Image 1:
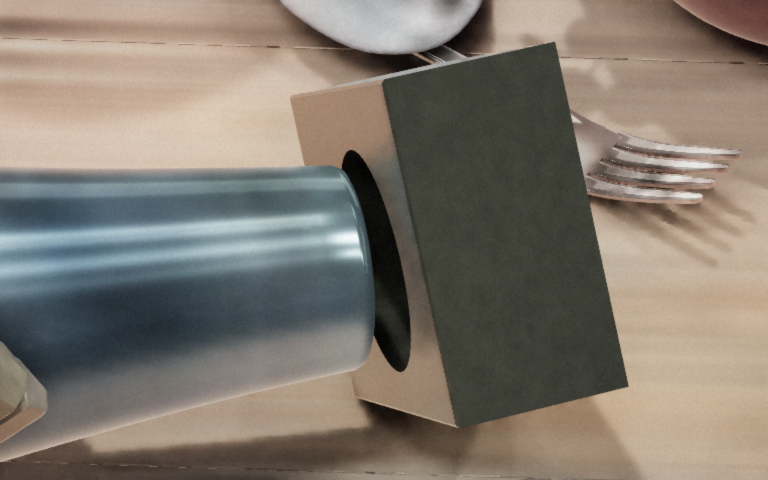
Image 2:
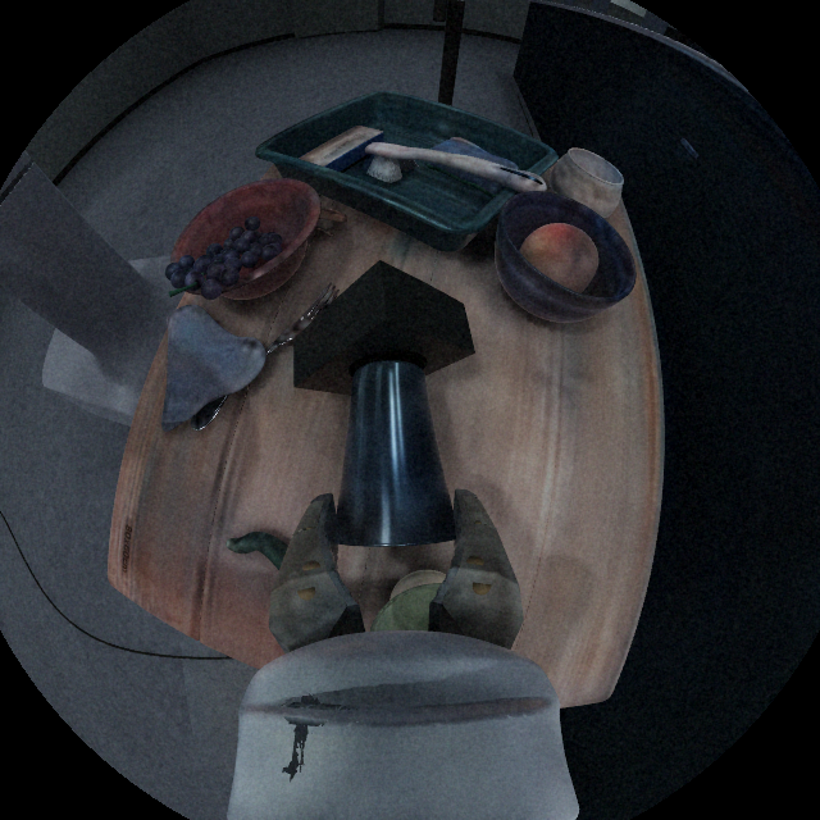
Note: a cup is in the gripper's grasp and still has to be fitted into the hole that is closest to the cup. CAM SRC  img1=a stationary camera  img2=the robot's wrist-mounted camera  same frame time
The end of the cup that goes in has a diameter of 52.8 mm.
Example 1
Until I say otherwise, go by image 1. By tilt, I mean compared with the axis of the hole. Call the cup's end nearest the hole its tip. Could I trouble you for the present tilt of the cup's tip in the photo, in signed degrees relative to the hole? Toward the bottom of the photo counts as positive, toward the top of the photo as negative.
+6.2°
